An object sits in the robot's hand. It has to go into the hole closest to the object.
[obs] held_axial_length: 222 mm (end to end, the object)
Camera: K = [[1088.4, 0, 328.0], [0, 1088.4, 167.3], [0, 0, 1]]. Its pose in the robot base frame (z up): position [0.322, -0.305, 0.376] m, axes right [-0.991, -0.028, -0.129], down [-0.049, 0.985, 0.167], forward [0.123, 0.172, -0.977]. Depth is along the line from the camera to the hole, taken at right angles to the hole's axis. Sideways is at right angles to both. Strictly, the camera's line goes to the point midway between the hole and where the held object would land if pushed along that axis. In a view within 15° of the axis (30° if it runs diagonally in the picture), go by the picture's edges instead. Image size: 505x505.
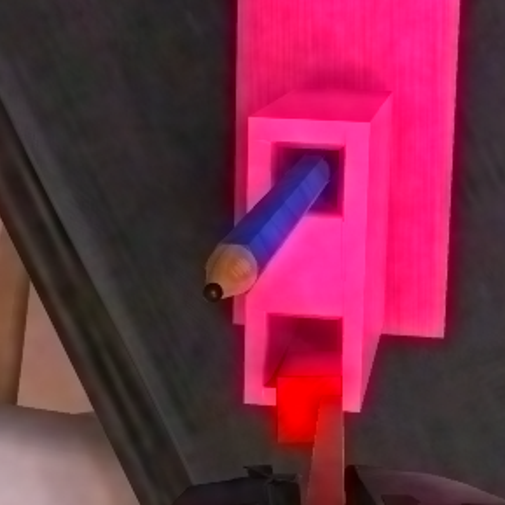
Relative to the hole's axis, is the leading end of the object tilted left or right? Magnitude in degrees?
left, 1 degree
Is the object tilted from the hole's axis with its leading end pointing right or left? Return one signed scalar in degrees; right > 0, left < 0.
-1
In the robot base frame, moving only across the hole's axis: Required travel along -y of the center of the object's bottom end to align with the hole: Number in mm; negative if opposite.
+6
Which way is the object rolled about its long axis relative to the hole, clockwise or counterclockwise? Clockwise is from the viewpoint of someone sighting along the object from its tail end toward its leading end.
counterclockwise
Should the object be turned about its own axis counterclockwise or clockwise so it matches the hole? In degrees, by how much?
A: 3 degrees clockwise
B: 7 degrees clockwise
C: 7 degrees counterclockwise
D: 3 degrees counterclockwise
A
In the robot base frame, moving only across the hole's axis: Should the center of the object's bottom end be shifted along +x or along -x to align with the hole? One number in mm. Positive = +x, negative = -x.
+5
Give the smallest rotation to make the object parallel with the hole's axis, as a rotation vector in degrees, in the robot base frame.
[-14, 6, 0]
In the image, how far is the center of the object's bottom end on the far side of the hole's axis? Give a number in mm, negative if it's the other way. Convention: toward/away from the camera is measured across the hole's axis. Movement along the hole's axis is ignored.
+4
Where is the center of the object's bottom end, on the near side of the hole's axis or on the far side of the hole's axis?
far side
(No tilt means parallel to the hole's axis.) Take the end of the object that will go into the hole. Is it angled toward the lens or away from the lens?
Away from the lens
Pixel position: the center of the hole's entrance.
(302, 351)
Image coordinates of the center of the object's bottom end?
(315, 378)
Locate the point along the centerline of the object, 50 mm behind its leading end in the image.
(310, 403)
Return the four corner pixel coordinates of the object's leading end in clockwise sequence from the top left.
(288, 351), (341, 351), (342, 405), (288, 405)
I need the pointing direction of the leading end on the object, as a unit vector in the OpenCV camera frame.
[0.01, 0.08, 1.00]
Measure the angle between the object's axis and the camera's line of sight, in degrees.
7 degrees
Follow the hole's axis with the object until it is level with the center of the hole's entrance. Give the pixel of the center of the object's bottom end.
(318, 371)
